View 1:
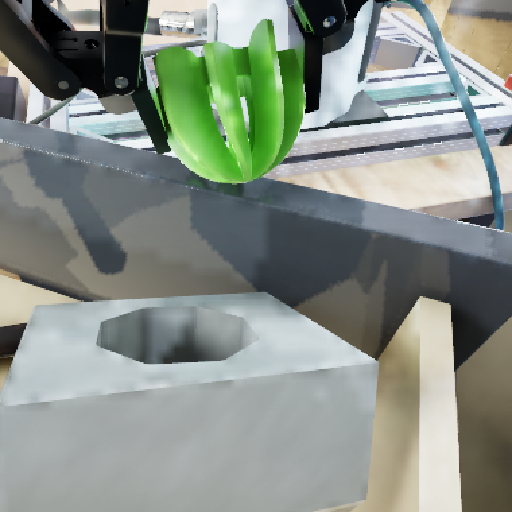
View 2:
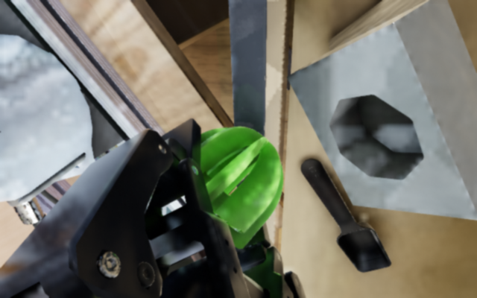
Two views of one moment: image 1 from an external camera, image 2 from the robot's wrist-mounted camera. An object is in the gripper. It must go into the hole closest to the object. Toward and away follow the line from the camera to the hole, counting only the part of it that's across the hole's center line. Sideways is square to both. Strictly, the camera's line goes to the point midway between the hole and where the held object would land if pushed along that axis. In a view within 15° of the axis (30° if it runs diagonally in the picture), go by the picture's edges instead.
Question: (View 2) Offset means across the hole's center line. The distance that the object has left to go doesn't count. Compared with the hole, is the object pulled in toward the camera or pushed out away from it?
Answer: Pushed out

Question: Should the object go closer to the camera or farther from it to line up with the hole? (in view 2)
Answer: Closer

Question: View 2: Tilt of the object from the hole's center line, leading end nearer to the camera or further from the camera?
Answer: nearer

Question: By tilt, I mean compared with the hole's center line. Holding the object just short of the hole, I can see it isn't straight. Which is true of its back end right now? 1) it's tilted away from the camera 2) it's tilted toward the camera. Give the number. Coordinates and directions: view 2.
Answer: 1

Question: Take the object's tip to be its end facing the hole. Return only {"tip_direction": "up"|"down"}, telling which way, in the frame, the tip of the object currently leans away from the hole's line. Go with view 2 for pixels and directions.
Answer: {"tip_direction": "up"}

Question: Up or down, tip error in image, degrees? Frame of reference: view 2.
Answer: Up 7°

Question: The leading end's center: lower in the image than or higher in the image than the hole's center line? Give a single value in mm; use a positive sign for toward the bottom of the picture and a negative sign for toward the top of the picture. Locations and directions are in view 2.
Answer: -35.0

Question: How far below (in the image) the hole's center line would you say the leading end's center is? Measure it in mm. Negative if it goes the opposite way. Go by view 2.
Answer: -35.0
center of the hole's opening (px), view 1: (176, 329)
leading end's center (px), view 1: (246, 181)
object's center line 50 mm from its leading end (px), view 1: (220, 59)
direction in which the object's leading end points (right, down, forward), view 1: [0.21, 0.98, 0.04]
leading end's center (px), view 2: (267, 142)
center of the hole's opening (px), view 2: (370, 139)
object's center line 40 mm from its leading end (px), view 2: (215, 192)
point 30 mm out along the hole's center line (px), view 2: (340, 166)
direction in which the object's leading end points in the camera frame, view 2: [0.71, -0.67, 0.22]
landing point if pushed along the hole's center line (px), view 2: (329, 99)
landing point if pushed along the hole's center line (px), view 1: (241, 311)

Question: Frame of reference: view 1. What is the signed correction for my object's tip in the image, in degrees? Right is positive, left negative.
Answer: -13°

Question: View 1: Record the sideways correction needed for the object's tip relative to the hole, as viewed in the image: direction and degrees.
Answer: Left, 13°
